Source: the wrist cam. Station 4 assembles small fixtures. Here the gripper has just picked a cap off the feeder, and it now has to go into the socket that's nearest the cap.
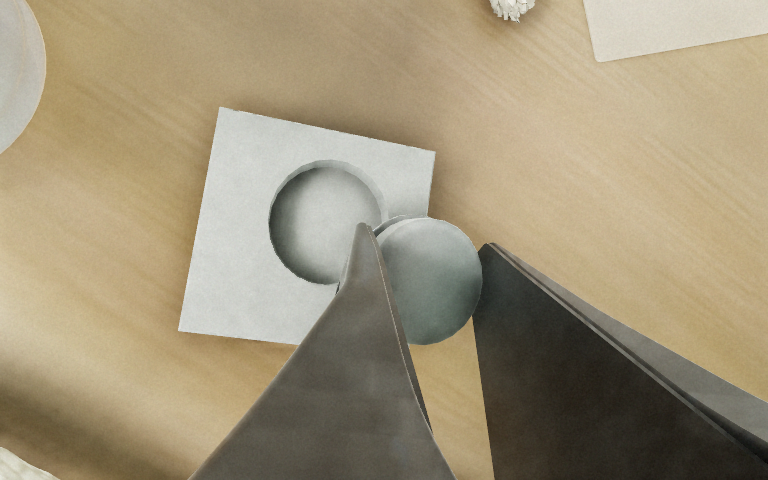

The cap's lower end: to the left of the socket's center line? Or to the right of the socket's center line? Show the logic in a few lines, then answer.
Leading end at (409, 275), socket at (330, 221)
Gap along the axis ≈ 2.6 mm
Pushed straight in, it lands at (406, 275)
Its miss has a component of 76.8 px to the right
Scale that way ≈ 3.85 px/mm
Offset = 76.8 / 3.85 = 19.9 mm
=> right
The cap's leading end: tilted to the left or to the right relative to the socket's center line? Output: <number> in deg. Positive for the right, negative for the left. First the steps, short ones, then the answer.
Leading end at (409, 275)
10 mm back along its center line: (423, 281)
If it were straight, that would be at (420, 275)
The difference has a component of 2.5 px to the right
At about 4.11 px/mm, that's 2.5 / 4.11 = 0.6 mm
Its tail end leans asin(0.6 / 10) = 3° that way, so its leading end points to the left
=> -3
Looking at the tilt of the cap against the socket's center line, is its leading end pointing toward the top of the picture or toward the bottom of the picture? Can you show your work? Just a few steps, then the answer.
Leading end at (409, 275)
10 mm back along its center line: (423, 281)
If it were straight, that would be at (420, 275)
The difference has a component of 5.6 px toward the bottom of the picture
At about 4.3 px/mm, that's 5.6 / 4.3 = 1.3 mm
Its tail end leans asin(1.3 / 10) = 7° that way, so its leading end points toward the top of the picture
=> up
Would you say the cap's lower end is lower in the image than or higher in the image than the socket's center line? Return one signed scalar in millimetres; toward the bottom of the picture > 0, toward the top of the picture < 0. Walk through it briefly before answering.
Leading end at (409, 275), socket at (330, 221)
Gap along the axis ≈ 2.6 mm
Pushed straight in, it lands at (406, 275)
Its miss has a component of 52.8 px toward the bottom of the picture
Scale that way ≈ 3.9 px/mm
Offset = 52.8 / 3.9 = 13.5 mm
=> +13.5
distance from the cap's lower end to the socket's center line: 24.1 mm
